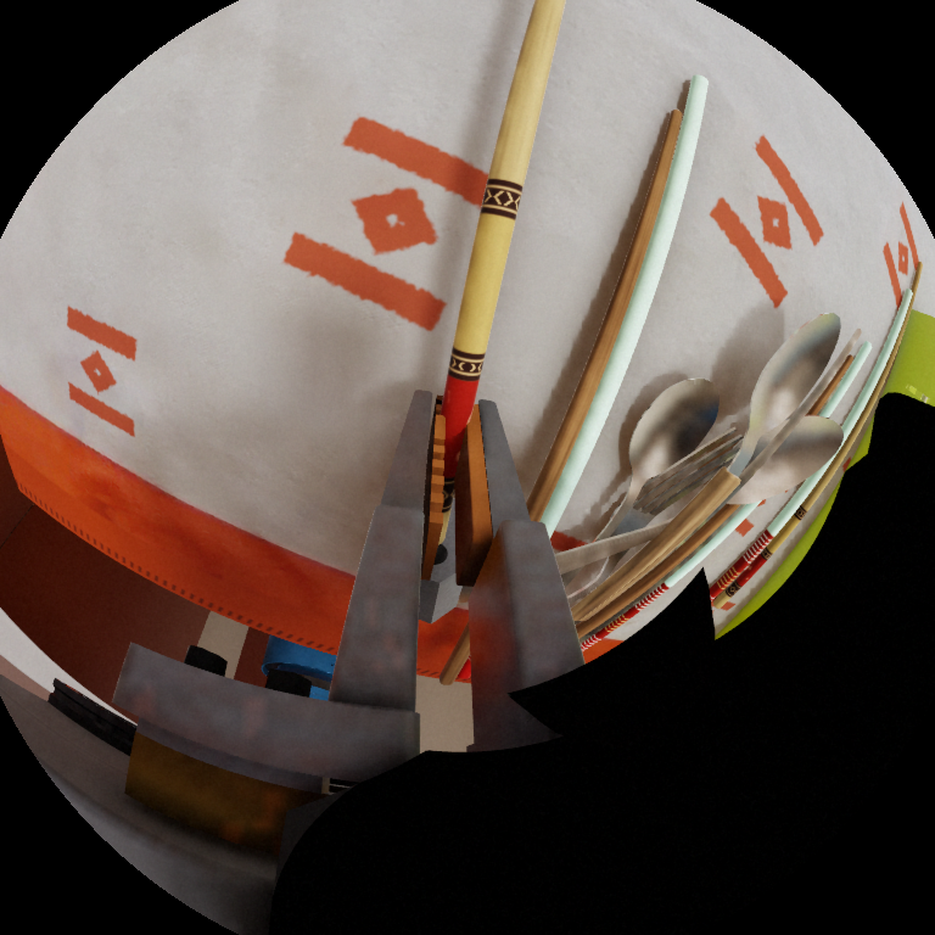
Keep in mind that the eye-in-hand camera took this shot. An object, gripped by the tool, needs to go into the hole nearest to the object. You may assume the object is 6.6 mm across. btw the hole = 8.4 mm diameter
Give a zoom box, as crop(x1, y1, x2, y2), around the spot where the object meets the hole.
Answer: crop(360, 490, 490, 620)
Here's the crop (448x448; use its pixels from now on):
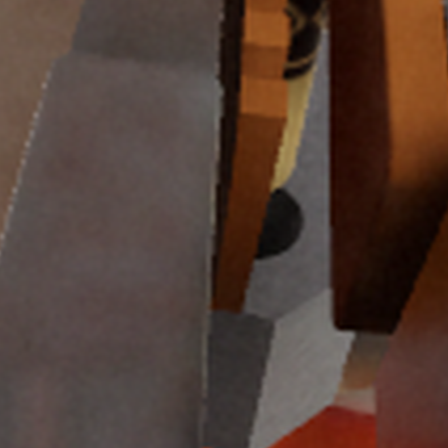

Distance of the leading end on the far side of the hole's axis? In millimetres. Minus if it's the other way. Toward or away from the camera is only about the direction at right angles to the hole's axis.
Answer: 3
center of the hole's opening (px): [249, 216]
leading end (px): [249, 168]
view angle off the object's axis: 44°
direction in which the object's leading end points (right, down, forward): [-0.19, 0.81, 0.56]
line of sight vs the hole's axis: 41°
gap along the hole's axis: 2 mm
